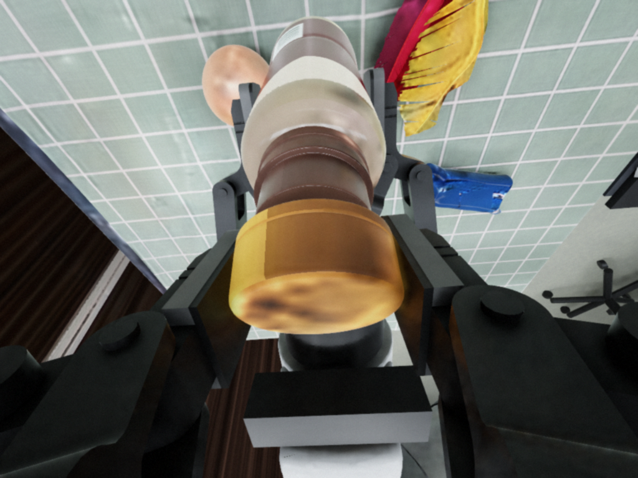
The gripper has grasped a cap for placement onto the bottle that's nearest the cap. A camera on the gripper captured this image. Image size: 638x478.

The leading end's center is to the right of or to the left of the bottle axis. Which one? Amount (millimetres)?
0.2 mm right
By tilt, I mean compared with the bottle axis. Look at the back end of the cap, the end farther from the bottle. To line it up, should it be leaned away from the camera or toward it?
Toward it
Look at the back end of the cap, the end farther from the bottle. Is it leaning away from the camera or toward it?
Away
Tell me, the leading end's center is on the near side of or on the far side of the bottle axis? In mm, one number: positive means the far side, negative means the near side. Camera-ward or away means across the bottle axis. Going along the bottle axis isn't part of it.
-2.2
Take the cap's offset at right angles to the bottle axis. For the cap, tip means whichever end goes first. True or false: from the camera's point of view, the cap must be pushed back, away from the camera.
True
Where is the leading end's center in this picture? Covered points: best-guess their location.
(314, 250)
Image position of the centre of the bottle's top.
(313, 235)
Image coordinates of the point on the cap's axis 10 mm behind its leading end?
(316, 285)
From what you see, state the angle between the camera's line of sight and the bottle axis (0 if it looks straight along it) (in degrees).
45
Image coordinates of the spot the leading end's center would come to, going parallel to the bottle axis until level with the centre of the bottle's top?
(314, 229)
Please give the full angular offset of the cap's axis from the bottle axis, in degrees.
9
